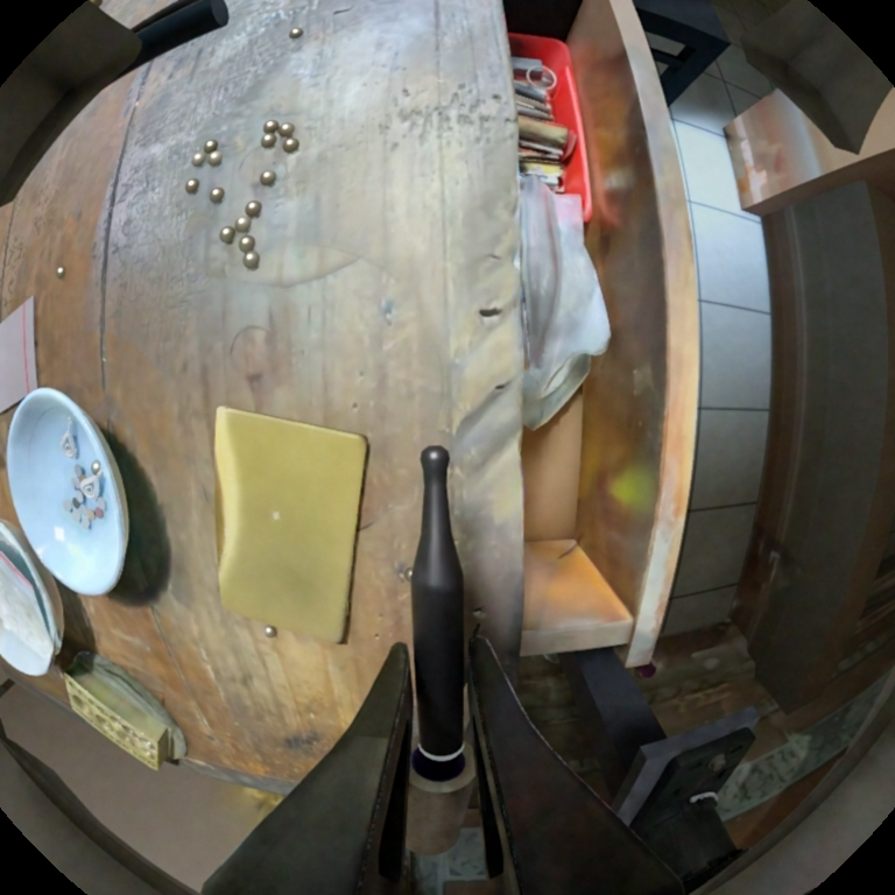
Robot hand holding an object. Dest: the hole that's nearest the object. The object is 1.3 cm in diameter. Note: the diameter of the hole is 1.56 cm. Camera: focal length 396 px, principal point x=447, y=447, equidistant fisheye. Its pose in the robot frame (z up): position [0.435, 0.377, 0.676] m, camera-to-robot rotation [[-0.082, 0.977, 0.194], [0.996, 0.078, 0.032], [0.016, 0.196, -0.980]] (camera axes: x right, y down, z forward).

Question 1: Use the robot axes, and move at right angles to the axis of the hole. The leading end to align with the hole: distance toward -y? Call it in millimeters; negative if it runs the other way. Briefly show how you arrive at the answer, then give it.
Move to the right ≈ -0.5 mm, along [0.00, 0.99, 0.11]
Move further from the camera ≈ 3.0 mm, along [0.00, 0.11, -0.99]
y: -0.5 × 0.99 + 3.0 × 0.11 = -0.2 mm
=> 0.2
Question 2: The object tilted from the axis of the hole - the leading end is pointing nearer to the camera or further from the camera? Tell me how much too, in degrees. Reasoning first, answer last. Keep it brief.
If it were straight, the object would be seen about 35° from end-on
It's seen about 43° from end-on
Its tail end leans 43 - 35 = 8° further from the camera, so its leading end points nearer to the camera
=> 8 degrees nearer
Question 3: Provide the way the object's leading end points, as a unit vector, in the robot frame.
[0.99, 0.09, 0.14]
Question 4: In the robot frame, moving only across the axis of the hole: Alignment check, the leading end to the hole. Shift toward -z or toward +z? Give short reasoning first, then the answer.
Move to the right ≈ -0.5 mm, along [0.00, 0.99, 0.11]
Move further from the camera ≈ 3.0 mm, along [0.00, 0.11, -0.99]
z: -0.5 × 0.11 + 3.0 × -0.99 = -3.0 mm
=> -z
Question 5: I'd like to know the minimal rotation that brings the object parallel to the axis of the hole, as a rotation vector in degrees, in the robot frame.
[0, 8, -5]
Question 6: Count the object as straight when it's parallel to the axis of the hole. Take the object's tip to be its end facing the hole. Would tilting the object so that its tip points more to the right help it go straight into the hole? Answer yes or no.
no
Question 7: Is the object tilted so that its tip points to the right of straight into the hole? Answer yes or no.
yes
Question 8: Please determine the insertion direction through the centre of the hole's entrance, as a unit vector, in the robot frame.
[1.00, 0.00, 0.00]
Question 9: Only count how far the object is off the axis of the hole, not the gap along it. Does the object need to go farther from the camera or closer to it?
Farther from the camera, by 3.0 mm.
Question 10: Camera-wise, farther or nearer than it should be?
Nearer
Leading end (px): x=441, y=749
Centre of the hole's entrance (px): x=438, y=760
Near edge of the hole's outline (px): x=435, y=780
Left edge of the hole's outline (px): x=413, y=757
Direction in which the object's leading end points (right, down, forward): [0.01, 1.00, 0.06]
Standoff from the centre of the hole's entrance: 11.5 mm
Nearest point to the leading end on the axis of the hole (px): x=441, y=741
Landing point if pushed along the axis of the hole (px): x=438, y=768
